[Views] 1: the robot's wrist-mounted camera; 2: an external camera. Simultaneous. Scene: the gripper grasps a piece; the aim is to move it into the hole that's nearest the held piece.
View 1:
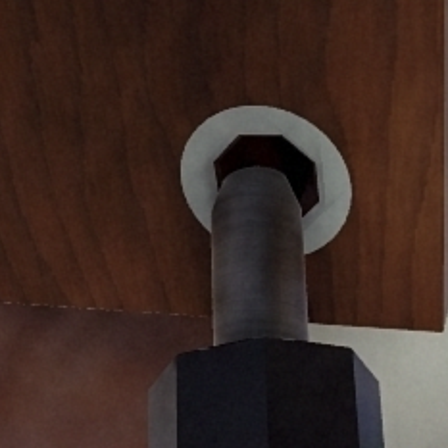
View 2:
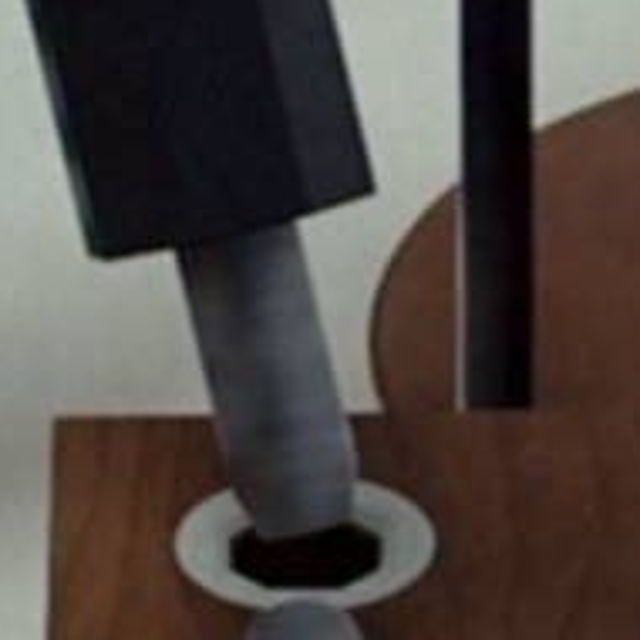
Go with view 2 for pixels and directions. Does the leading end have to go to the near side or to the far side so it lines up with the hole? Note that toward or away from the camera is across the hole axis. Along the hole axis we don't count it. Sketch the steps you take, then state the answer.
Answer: View 2: leading end at (307, 529), hole at (305, 542)
View 1: leading end at (254, 183), hole at (263, 186)
Let g be the gap along the axis, d the offset away from view 2's camera, and s the offset to the right in view 2
s ≈ 0.2 mm
In view 2 it looks 1.1 mm out along the axis: 0.85 g + 0.52 d = 1.1
In view 1 it looks -1.1 mm across the axis (right is positive): 0.48 d - 0.87 s = -1.1
Solving: g = 2.5 mm, d = -1.9 mm
So: Far side

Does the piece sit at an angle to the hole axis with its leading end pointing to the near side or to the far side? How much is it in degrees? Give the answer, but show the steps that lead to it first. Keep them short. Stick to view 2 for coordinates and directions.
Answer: If it were straight, the piece would be seen about 58° from end-on
It's seen about 85° from end-on
Its tail end leans 85 - 58 = 27° to the far side, so its leading end points to the near side
So: Near side, 27 degrees

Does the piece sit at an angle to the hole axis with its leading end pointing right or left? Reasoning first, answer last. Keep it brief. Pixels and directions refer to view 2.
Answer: Leading end at (307, 529)
30 mm back along its center line: (214, 152)
If it were straight, that would be at (302, 191)
The difference has a component of 87.9 px left
At about 13.09 px/mm, that's 87.9 / 13.09 = 6.7 mm
Its tail end leans asin(6.7 / 30) = 13° that way, so its leading end points right
So: Right
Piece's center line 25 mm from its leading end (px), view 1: (263, 392)
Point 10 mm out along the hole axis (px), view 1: (239, 237)
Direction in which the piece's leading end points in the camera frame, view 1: [-0.01, -0.94, 0.33]
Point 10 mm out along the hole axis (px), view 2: (303, 432)
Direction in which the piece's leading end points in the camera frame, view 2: [0.24, 0.97, 0.09]
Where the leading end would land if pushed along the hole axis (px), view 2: (307, 555)
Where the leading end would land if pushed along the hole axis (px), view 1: (260, 171)

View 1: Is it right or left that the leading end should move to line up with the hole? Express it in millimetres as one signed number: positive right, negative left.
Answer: 1.1

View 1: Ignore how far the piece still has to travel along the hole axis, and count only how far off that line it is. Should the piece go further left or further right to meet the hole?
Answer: right
